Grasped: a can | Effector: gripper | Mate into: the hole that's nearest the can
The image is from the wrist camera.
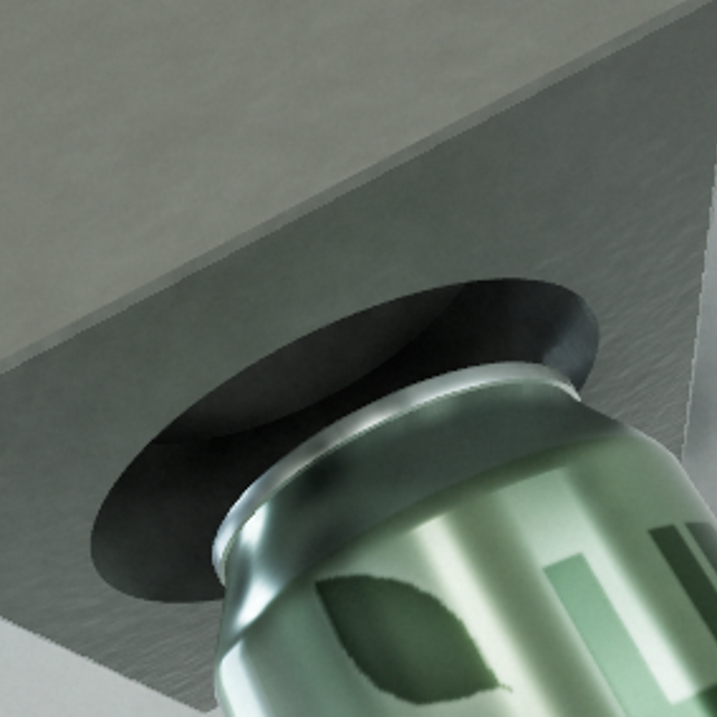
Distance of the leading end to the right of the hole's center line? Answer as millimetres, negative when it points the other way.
3.3
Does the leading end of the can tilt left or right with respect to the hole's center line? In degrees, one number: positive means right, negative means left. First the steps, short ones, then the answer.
Leading end at (396, 481)
30 mm back along its center line: (502, 685)
If it were straight, that would be at (502, 684)
The difference has a component of 0.6 px left
At about 8.15 px/mm, that's 0.6 / 8.15 = 0.1 mm
Its rear end leans asin(0.1 / 30) = 0° that way
Final answer: 0
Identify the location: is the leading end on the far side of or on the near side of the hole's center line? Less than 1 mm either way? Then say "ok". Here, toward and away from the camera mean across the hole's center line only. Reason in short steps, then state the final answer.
Leading end at (396, 481), hole at (357, 460)
Gap along the axis ≈ 2.1 mm
Pushed straight in, it lands at (389, 468)
Its miss has a component of 22.3 px to the far side
Scale that way ≈ 2.89 px/mm
Offset = 22.3 / 2.89 = 7.7 mm
Final answer: far side
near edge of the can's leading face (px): (359, 406)
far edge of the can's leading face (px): (423, 537)
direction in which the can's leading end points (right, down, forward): [-0.41, -0.78, 0.46]
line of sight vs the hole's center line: 67°
